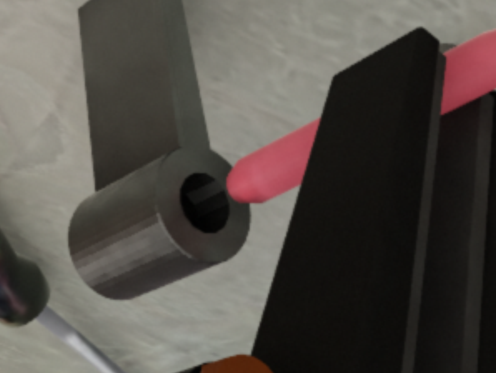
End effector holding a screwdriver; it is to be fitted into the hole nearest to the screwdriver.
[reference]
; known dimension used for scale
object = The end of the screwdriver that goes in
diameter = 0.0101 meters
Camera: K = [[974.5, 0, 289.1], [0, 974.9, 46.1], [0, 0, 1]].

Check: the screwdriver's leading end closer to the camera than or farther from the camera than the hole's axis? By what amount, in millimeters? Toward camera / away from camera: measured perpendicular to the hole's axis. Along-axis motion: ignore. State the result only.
Farther, 4.7 mm
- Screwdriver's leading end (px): (239, 186)
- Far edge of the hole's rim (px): (225, 192)
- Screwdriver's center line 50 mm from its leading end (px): (429, 95)
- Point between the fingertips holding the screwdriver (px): (419, 105)

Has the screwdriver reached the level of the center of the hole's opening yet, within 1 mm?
No
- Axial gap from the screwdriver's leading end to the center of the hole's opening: 5.9 mm
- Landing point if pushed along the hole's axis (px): (220, 195)
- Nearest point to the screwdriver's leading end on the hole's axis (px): (223, 193)
